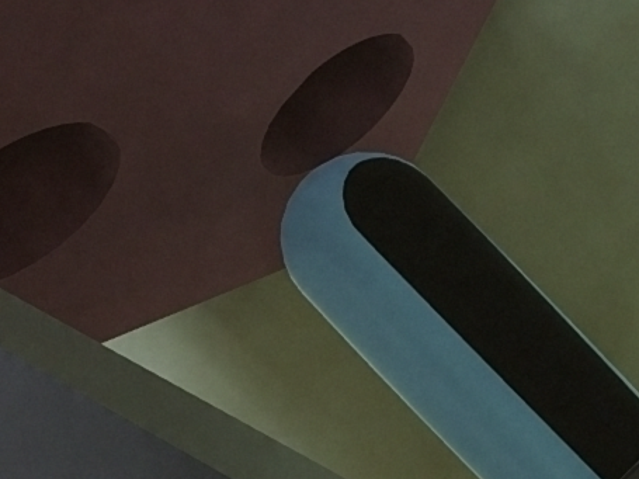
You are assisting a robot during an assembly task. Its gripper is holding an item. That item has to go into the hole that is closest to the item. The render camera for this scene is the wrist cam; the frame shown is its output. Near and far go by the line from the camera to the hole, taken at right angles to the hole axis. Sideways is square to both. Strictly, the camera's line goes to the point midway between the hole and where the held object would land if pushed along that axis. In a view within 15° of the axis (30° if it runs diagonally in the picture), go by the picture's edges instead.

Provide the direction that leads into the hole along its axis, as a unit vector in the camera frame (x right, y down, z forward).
[-0.63, -0.65, 0.43]
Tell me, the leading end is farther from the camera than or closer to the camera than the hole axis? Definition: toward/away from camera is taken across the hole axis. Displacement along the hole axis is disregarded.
closer
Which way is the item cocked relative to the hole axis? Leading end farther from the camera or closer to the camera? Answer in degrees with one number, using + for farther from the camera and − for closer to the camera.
-8.2
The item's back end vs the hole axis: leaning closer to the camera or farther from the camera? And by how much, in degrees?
farther, 8.2°
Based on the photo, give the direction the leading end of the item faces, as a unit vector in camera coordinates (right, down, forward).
[-0.66, -0.69, 0.29]
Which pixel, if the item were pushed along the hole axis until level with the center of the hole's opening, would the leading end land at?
[269, 133]
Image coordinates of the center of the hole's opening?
[339, 106]
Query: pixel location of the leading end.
[310, 176]
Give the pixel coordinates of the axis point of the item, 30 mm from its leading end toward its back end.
[563, 444]
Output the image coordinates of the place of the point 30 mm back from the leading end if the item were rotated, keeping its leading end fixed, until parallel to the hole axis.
[560, 437]
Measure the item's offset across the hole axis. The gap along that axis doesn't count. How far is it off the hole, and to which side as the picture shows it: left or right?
6 mm to the left
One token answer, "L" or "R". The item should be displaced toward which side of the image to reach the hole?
R
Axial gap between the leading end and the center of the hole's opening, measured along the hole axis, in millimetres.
6 mm
